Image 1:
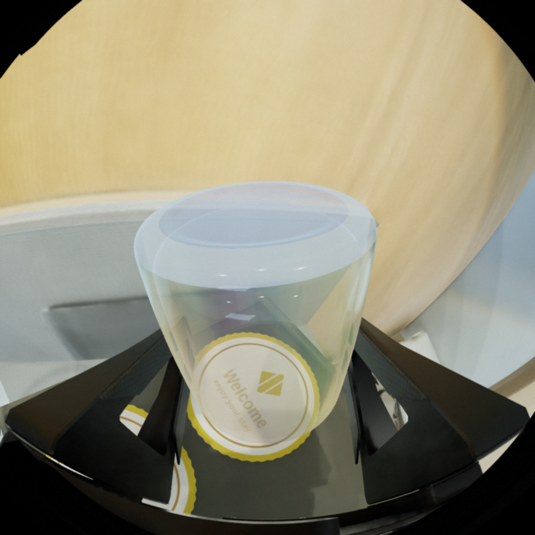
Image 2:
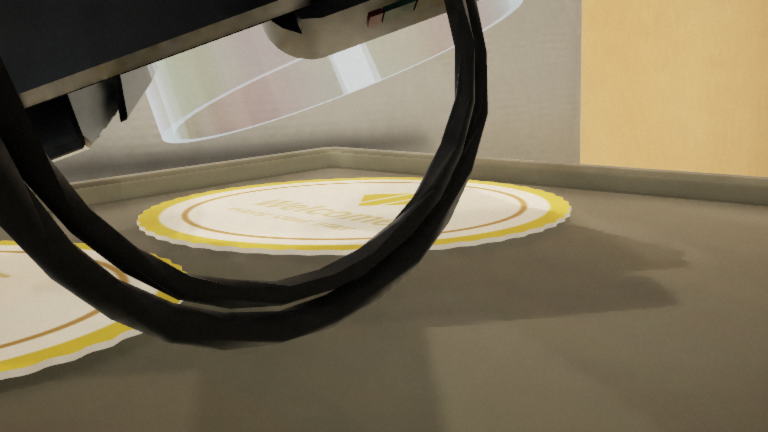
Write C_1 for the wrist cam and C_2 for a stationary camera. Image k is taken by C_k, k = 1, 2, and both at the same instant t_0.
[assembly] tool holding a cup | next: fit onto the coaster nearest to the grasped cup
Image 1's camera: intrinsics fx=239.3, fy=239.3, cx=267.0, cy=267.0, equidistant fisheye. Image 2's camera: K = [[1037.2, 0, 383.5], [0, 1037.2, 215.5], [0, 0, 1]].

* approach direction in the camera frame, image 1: [-0.28, 0.69, 0.67]
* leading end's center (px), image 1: [266, 372]

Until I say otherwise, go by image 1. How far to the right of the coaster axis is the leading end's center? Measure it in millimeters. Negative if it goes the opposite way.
-1
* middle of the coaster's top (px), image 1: [255, 392]
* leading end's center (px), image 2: [344, 72]
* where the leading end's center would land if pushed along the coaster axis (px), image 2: [348, 203]
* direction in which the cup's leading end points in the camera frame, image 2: [0.37, 0.93, 0.01]

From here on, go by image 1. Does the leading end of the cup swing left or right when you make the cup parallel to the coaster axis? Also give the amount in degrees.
18.6° left

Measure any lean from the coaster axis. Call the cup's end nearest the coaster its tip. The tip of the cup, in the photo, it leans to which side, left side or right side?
right
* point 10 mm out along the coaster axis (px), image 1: [260, 387]

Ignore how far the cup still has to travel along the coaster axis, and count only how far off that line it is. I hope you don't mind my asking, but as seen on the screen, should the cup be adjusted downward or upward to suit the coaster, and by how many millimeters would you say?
Downward, 3 mm

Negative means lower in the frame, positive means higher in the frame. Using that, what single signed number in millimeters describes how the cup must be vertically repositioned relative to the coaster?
-3 mm
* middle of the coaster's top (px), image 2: [355, 206]

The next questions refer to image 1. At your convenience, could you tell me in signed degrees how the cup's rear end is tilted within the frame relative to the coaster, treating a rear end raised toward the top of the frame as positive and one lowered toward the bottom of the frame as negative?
+11.3°
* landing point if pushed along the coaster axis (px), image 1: [254, 387]
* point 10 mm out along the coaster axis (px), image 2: [353, 153]
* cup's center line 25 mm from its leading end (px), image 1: [263, 340]

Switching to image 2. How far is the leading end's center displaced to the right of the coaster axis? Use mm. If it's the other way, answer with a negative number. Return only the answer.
-1

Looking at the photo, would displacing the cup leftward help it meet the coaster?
No

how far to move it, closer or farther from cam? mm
closer, 3 mm

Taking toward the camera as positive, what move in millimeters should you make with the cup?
3 mm
